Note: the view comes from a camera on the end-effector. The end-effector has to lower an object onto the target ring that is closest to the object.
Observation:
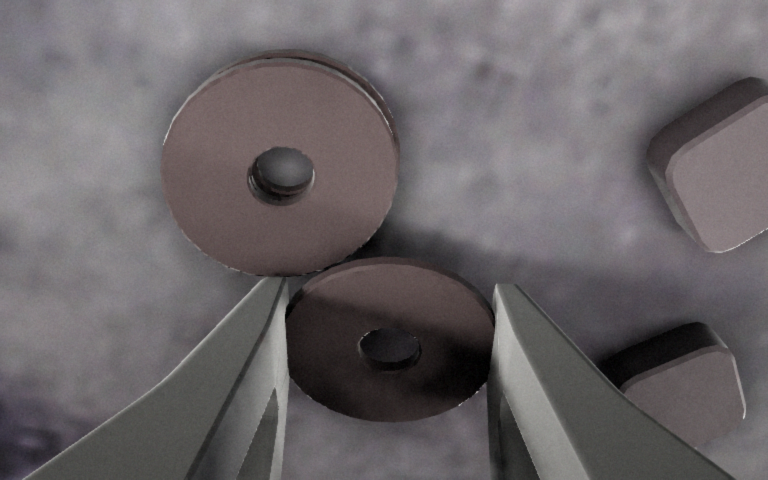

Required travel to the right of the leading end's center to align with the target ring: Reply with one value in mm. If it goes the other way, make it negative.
-9.4
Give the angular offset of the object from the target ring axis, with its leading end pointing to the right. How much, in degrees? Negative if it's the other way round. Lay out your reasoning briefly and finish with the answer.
Leading end at [389, 339]
10 mm back along its center line: [387, 396]
If it were straight, that would be at [401, 386]
The difference has a component of 15.0 px to the left
At about 8.04 px/mm, that's 15.0 / 8.04 = 1.9 mm
Its rear end leans asin(1.9 / 10) = 11° that way, so its leading end points to the right
=> 11
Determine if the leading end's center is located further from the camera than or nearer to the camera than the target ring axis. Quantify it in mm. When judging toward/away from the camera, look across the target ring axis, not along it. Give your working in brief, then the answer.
Leading end at [389, 339], target ring at [281, 178]
Gap along the axis ≈ 4.6 mm
Pushed straight on, it lands at [384, 320]
Its miss has a component of 158.8 px further from the camera
Scale that way ≈ 6.57 px/mm
Offset = 158.8 / 6.57 = 24.2 mm
=> Further, 24.2 mm
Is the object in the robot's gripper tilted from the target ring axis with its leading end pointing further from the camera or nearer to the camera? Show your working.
If it were straight, the object would be seen about 37° from end-on
It's seen about 45° from end-on
Its rear end leans 45 - 37 = 8° further from the camera, so its leading end points nearer to the camera
=> Nearer
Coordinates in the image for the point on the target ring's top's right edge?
[398, 155]
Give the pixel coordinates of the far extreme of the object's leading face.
[403, 411]
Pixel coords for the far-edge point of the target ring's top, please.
[304, 277]
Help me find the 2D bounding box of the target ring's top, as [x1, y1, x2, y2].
[161, 62, 398, 279]
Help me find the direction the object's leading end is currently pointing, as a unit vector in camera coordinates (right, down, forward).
[0.02, -0.62, 0.79]
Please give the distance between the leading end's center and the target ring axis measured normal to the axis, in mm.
25.9 mm
